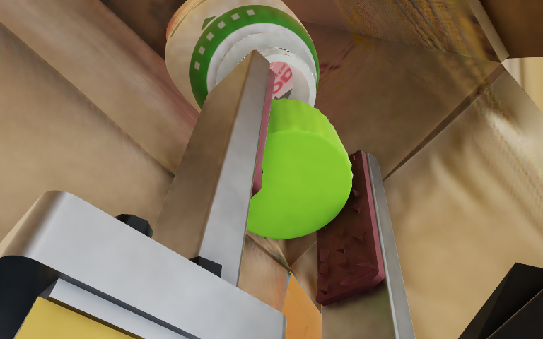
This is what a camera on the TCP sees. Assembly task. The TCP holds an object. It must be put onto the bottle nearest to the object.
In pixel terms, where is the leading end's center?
(279, 155)

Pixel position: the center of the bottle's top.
(277, 96)

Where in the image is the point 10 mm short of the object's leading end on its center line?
(284, 175)

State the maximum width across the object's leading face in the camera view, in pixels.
120

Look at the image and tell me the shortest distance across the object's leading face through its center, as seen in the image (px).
104

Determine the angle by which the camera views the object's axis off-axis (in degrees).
29.8

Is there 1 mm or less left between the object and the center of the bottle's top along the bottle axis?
No

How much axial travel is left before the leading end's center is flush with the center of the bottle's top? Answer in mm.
23 mm

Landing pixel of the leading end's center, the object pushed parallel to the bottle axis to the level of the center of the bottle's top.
(261, 128)

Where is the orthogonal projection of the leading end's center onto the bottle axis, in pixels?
(298, 117)

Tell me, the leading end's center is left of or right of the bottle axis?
Left

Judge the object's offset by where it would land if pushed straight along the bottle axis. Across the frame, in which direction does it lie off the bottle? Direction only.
left

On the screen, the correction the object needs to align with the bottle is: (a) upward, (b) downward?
(a) upward

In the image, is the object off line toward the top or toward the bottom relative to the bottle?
Toward the bottom

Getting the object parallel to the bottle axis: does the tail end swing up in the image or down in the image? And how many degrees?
7.1 deg up

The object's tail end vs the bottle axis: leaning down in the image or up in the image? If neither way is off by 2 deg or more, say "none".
Down
